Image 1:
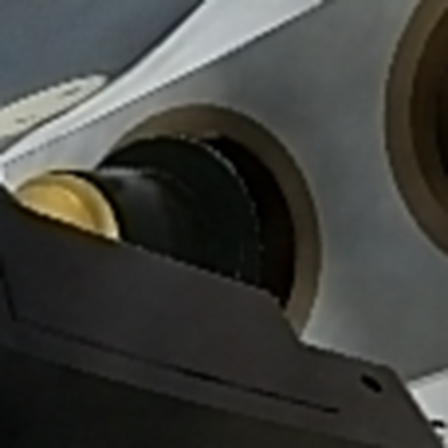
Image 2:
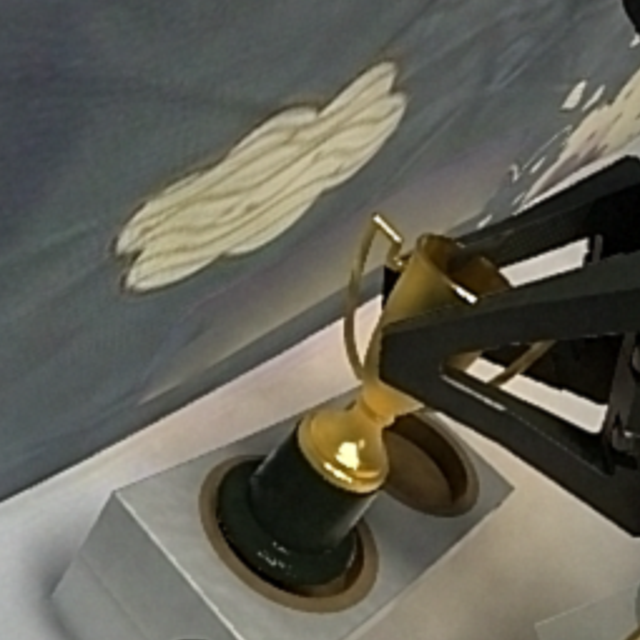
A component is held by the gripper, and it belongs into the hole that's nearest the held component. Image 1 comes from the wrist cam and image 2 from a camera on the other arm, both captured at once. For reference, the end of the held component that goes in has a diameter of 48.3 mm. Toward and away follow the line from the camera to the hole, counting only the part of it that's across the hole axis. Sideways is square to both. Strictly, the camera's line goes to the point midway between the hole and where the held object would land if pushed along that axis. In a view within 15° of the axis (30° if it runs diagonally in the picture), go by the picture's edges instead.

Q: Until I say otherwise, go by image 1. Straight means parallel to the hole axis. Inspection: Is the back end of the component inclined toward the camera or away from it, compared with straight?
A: The back end is inclined 2° toward the camera.

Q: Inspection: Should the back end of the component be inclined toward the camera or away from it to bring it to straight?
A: The back end should be inclined 2° away from the camera.

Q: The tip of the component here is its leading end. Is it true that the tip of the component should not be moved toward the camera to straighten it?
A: No

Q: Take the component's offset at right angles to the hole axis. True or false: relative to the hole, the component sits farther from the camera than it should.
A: True

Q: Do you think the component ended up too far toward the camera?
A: No
